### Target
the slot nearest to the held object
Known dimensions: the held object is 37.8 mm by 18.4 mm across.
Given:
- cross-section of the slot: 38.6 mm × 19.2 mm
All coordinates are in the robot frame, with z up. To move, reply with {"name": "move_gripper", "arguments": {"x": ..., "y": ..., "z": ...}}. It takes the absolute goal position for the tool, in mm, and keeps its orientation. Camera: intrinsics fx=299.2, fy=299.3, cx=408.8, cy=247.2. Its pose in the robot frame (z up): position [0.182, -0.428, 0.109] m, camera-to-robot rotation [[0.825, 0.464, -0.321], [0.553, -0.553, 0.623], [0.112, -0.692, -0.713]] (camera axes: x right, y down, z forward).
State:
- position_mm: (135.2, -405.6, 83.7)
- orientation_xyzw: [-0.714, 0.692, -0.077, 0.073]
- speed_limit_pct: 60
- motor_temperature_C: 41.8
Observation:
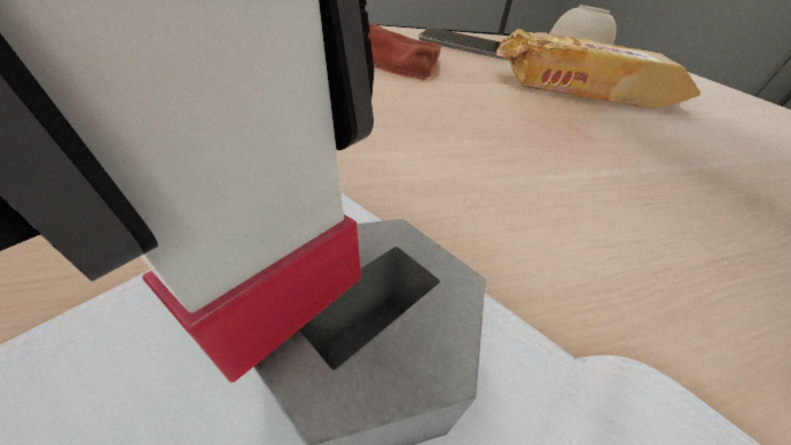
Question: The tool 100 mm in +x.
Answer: {"name": "move_gripper", "arguments": {"x": 235.2, "y": -405.6, "z": 83.7}}
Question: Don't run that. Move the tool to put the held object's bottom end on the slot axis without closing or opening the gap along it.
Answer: {"name": "move_gripper", "arguments": {"x": 150.5, "y": -389.8, "z": 83.7}}
